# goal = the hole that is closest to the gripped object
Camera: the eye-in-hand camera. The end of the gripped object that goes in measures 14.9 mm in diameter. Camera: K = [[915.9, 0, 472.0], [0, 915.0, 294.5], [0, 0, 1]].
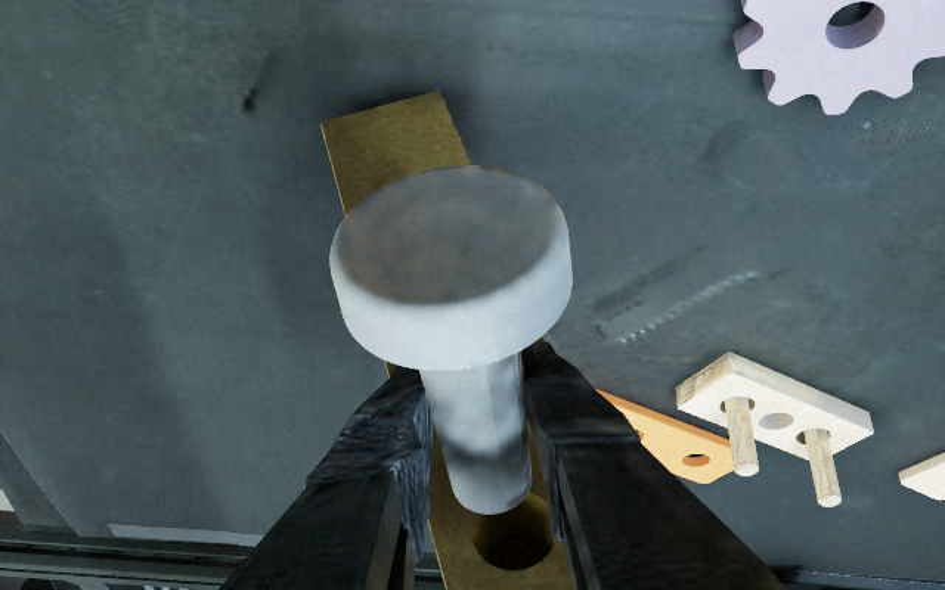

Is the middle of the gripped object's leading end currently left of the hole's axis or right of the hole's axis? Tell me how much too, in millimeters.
2.3 mm left
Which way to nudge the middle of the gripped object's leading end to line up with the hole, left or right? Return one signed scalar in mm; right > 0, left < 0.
2.3
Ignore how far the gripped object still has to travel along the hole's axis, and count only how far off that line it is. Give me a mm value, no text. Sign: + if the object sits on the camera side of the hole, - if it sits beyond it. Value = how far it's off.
-2.3
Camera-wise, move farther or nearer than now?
Nearer
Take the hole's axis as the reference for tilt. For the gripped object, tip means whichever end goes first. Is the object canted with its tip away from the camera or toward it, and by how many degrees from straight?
Tip toward the camera, 9°
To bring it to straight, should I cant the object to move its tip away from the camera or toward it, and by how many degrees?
Tip away from the camera, 9°
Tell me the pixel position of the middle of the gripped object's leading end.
(492, 481)
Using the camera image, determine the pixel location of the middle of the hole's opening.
(513, 528)
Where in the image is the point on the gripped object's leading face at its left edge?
(452, 488)
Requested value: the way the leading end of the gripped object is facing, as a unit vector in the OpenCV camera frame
[0.12, 0.73, 0.67]
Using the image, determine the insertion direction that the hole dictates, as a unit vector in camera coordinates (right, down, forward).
[0.11, 0.62, 0.78]
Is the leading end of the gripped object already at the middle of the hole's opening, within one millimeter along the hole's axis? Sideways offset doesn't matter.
no
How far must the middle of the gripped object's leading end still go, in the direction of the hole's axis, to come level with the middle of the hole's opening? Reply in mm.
15.4 mm
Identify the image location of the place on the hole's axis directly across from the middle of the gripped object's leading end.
(507, 490)
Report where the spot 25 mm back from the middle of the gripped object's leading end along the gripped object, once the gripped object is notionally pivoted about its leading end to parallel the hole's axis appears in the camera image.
(476, 404)
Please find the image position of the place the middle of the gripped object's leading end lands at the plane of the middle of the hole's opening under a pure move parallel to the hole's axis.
(499, 519)
